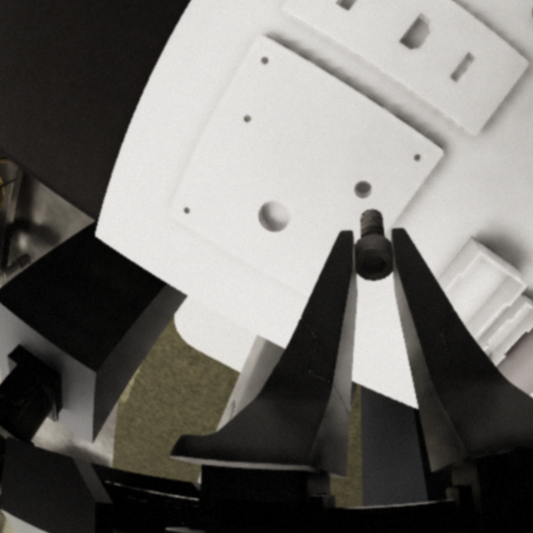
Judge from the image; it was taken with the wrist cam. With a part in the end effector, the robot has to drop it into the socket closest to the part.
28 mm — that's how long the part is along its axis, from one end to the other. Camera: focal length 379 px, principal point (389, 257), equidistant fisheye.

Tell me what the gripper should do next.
Tilt the part's tail end 11.9° up in the image, pivoting on its leading end. Move the part 3 mm left and 4 mm down in the image. Then push it straight in.
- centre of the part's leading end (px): (371, 217)
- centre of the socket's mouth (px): (363, 189)
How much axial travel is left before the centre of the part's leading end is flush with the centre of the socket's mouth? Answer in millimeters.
Hard to tell when looking along the axis: about 52 to 72 mm. A side view would settle it.
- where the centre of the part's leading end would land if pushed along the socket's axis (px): (369, 182)
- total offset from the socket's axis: 5 mm
